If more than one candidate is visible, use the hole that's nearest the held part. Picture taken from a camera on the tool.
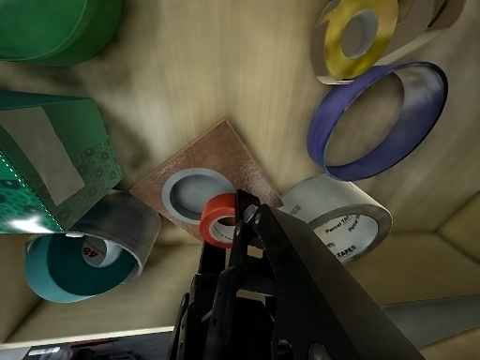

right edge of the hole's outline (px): (230,200)
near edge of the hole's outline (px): (200,174)
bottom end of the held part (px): (230,214)
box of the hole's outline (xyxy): [169, 174, 229, 220]

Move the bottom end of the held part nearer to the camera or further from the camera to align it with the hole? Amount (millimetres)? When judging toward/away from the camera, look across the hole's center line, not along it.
nearer, 13.7 mm

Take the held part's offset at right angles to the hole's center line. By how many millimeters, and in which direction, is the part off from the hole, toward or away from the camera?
13.7 mm away from the camera
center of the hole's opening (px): (200,199)
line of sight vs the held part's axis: 45°
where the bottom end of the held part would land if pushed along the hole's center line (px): (230,211)
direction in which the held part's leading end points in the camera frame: [-0.03, -0.53, 0.85]
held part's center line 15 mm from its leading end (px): (230,226)
